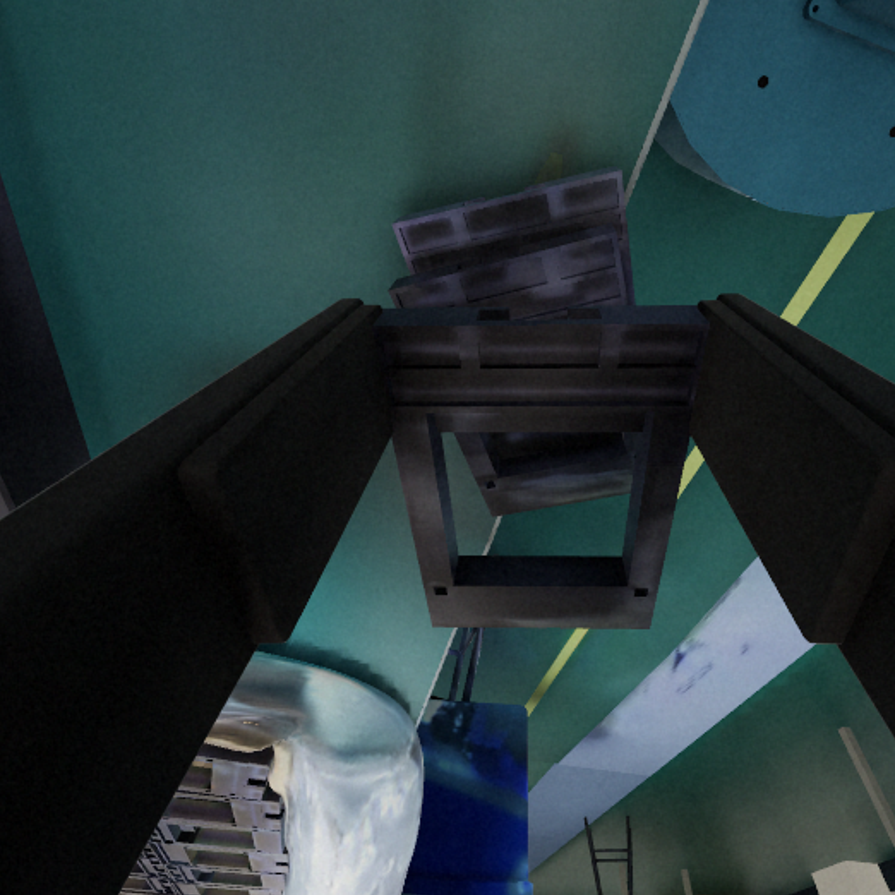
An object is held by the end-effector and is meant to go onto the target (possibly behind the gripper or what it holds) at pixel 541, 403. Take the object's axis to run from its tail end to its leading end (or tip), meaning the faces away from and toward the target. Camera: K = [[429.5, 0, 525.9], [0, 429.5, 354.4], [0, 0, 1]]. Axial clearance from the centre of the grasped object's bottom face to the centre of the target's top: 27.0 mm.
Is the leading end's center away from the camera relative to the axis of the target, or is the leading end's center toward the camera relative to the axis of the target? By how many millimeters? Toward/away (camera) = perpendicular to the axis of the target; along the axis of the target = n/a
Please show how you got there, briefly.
Leading end at [539, 482], target at [541, 403]
Gap along the axis ≈ 27.0 mm
Pushed straight on, it lands at [538, 404]
Its miss has a component of 0.9 px away from the camera
Scale that way ≈ 3.02 px/mm
Offset = 0.9 / 3.02 = 0.3 mm
=> Away, 0.3 mm
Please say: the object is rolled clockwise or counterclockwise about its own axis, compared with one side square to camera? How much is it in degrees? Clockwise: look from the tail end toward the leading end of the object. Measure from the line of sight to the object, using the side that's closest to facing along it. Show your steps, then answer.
Across its leading end, its midline runs from [416, 482] to [664, 482]
Square to the camera, that would run from [416, 482] to [664, 482]
So it's rolled about 0°
=> 0°
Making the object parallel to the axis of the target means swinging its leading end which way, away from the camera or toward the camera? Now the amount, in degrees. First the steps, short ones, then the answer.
If it were straight, the object would be seen about 47° from end-on
It's seen about 45° from end-on
Its tail end leans 47 - 45 = 2° toward the camera, so its leading end points away from the camera
=> Toward, 2°
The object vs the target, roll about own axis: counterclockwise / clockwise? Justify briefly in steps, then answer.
Across its leading end, its midline runs from [416, 482] to [664, 482]
Matched to the target, that would run from [423, 503] to [664, 459]
So it's rolled about 14° clockwise
=> Clockwise
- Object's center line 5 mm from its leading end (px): [539, 500]
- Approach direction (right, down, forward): [0.01, -0.51, 0.86]
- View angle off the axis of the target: 37°
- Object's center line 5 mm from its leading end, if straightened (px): [539, 501]
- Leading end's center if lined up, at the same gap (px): [543, 481]
